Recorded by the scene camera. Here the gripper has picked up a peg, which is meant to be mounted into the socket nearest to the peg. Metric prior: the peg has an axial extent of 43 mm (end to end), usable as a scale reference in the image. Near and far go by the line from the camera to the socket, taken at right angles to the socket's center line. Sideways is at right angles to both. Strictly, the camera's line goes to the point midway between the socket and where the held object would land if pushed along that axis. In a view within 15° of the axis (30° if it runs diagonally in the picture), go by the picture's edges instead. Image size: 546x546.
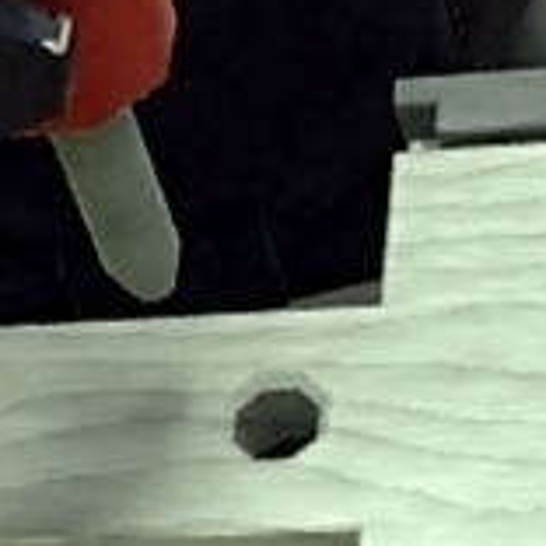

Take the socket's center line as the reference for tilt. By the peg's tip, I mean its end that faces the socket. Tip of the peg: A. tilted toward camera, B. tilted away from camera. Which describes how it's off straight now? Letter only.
A

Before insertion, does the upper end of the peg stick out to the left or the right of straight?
right

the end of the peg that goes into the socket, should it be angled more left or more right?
right

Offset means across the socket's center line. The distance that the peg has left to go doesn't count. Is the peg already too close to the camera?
No

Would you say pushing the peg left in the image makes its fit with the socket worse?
Yes

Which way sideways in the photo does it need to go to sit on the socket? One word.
right
